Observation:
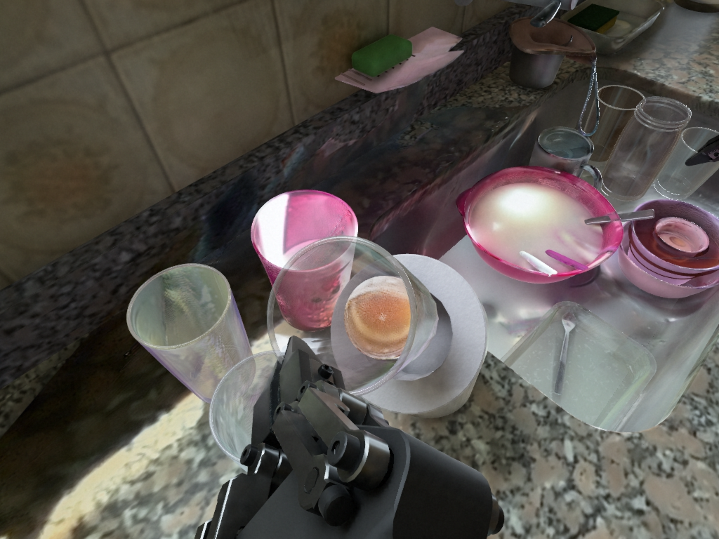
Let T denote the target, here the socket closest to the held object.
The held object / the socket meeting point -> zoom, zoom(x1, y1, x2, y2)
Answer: zoom(260, 220, 490, 450)
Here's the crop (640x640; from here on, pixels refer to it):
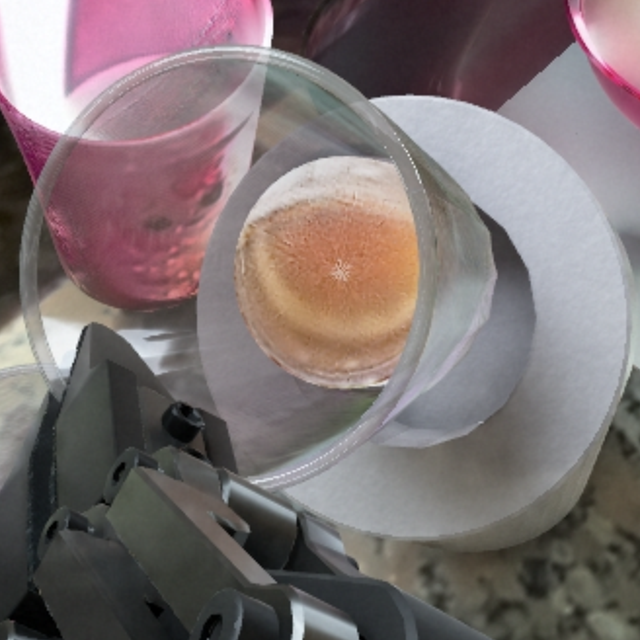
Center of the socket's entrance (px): (401, 312)
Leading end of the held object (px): (381, 272)
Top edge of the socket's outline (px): (399, 180)
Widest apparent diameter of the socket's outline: 267 px
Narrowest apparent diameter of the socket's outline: 256 px
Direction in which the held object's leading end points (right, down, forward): [0.34, 0.11, 0.93]

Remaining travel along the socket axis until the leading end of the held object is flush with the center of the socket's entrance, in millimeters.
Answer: Hard to tell when looking along the axis: probably 0 to 29 mm. A look from the side would help.
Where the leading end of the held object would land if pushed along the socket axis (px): (394, 274)
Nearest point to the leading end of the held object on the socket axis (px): (389, 313)

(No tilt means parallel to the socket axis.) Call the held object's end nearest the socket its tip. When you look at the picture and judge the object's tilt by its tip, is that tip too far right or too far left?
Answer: The tip is too far right.

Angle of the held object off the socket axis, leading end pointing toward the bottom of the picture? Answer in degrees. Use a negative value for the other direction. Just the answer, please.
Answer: -1

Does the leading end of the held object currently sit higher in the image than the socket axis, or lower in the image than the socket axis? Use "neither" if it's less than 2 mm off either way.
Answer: Higher

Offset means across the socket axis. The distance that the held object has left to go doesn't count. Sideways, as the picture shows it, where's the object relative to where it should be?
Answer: Too far left
